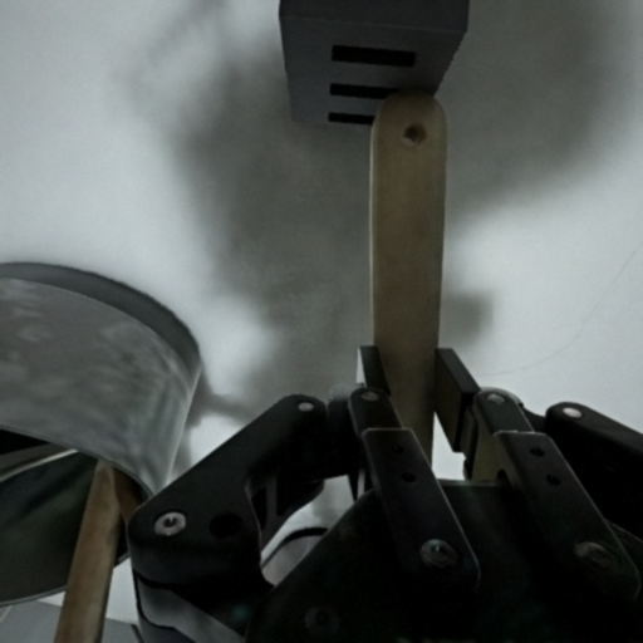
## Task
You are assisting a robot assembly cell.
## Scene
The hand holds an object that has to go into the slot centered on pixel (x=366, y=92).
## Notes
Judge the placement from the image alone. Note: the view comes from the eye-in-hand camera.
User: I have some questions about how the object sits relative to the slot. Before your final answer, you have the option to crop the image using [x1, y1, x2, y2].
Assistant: [260, 10, 610, 360]
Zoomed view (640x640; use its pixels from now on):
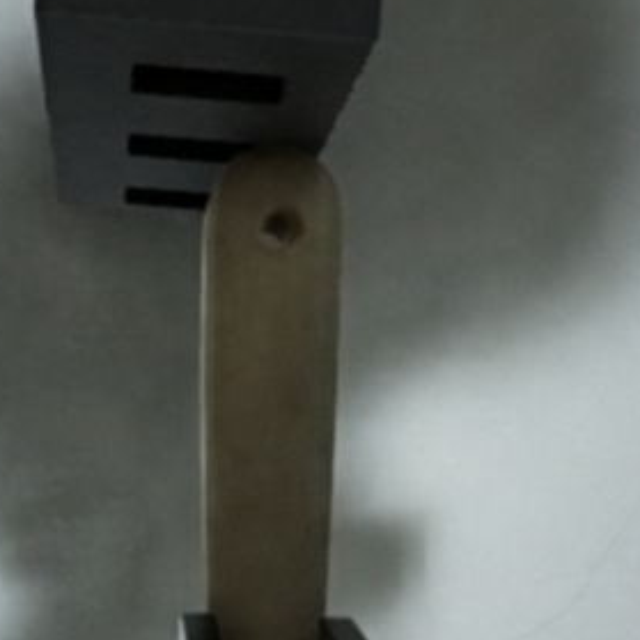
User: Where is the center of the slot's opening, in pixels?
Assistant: (194, 150)
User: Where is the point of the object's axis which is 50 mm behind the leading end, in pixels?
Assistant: (268, 383)
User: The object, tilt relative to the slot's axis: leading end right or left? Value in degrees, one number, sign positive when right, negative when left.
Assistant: -3
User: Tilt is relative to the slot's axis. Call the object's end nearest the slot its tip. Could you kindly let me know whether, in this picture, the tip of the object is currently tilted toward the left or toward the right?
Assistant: The tip is tilted toward the left.
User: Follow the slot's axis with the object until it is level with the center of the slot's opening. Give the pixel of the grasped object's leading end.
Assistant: (273, 149)
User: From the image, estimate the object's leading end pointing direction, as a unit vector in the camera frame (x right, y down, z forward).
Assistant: [0.03, -1.00, 0.05]
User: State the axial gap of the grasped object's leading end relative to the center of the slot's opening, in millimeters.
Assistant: 1 mm
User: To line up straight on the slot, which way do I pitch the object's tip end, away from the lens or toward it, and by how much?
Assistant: Toward the lens, 2°
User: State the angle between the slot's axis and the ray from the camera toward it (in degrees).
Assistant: 61°
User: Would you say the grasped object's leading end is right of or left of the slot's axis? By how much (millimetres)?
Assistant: right, 17 mm
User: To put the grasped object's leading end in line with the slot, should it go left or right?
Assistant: left
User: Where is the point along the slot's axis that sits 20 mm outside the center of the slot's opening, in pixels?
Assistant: (186, 240)
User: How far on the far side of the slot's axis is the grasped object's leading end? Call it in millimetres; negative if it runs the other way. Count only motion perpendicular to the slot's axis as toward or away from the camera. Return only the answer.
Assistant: -1
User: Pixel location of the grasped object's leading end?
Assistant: (273, 154)
